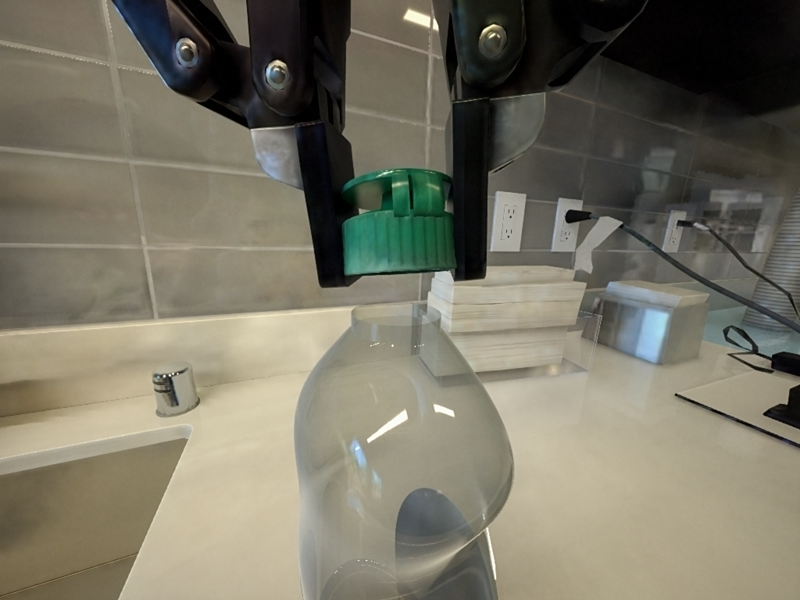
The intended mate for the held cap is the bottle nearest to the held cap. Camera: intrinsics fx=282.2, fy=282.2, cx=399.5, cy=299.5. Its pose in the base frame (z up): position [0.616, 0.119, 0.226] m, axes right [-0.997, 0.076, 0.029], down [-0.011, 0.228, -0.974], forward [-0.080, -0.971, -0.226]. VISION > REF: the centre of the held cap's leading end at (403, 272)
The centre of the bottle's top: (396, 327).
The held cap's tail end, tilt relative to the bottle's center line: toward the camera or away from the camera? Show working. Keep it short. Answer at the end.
Leading end at (403, 272)
20 mm back along its center line: (398, 193)
If it were straight, that would be at (405, 190)
The difference has a component of 1.9 px away from the camera
At about 0.6 px/mm, that's 1.9 / 0.6 = 3.2 mm
Its tail end leans asin(3.2 / 20) = 9° that way, so its leading end points toward the camera
=> away

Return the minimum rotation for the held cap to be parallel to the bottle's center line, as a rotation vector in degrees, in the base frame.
[-10, -4, 0]

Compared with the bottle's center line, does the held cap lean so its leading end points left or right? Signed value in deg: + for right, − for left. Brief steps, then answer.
Leading end at (403, 272)
20 mm back along its center line: (398, 193)
If it were straight, that would be at (405, 190)
The difference has a component of 6.8 px left
At about 4.06 px/mm, that's 6.8 / 4.06 = 1.7 mm
Its tail end leans asin(1.7 / 20) = 5° that way, so its leading end points right
=> 5

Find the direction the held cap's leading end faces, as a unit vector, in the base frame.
[-0.07, 0.17, -0.98]
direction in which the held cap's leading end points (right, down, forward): [0.06, 1.00, 0.06]
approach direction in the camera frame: [-0.03, 0.97, 0.23]
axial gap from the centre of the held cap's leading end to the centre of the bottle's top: 14.3 mm
